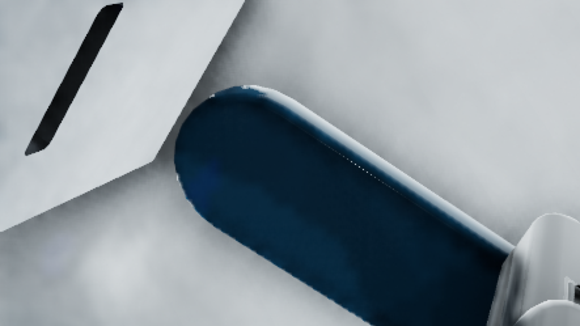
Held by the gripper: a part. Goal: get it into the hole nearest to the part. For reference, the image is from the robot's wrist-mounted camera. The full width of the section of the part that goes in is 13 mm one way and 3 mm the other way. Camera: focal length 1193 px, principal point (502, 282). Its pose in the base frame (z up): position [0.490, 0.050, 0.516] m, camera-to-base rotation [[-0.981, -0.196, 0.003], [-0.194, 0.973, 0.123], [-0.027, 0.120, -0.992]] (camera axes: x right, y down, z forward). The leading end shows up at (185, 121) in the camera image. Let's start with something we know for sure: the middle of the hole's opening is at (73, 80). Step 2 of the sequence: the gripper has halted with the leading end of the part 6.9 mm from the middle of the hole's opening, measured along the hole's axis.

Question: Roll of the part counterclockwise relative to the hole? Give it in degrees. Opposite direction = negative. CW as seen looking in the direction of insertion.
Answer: 5
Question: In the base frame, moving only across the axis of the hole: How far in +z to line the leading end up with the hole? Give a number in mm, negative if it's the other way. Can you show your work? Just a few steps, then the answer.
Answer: Move down in the image ≈ 2.4 mm, along [0.40, 0.90, 0.17]
Move away from the camera ≈ -7.3 mm, along [0.07, 0.15, -0.99]
z: 2.4 × 0.17 + -7.3 × -0.99 = 7.6 mm
So: 7.6
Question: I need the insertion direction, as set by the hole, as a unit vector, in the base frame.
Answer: [0.91, -0.41, 0.00]
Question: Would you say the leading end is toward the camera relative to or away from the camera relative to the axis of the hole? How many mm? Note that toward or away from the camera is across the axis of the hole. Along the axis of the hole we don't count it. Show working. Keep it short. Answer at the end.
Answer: Leading end at (185, 121), hole at (73, 80)
Gap along the axis ≈ 6.9 mm
Pushed straight in, it lands at (116, 72)
Its miss has a component of 30.3 px away from the camera
Scale that way ≈ 4.16 px/mm
Offset = 30.3 / 4.16 = 7.3 mm
So: away, 7.3 mm
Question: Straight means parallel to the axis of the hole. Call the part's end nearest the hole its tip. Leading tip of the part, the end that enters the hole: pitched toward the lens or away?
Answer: Toward the lens
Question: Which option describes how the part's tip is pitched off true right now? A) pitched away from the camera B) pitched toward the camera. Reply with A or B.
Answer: B
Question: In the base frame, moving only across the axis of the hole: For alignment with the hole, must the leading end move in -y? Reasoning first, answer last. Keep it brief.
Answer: Move down in the image ≈ 2.4 mm, along [0.40, 0.90, 0.17]
Move away from the camera ≈ -7.3 mm, along [0.07, 0.15, -0.99]
y: 2.4 × 0.9 + -7.3 × 0.15 = 1.1 mm
So: no
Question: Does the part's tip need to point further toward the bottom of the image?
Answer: No
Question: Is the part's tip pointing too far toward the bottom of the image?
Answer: Yes
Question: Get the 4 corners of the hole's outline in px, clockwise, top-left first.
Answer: (101, 5), (125, 1), (47, 148), (21, 158)
